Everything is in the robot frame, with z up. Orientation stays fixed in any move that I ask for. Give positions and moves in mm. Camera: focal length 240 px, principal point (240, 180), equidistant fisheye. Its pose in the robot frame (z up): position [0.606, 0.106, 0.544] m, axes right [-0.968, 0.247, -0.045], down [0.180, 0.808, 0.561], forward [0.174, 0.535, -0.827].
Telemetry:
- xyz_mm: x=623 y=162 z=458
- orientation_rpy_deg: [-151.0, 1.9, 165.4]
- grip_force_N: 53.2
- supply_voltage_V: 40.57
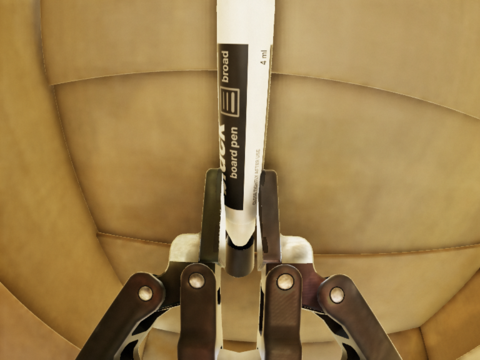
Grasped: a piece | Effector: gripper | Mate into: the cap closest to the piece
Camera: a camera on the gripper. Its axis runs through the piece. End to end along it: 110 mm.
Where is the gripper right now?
x=623 y=162 z=458

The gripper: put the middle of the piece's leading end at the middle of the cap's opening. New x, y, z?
x=623 y=164 z=456
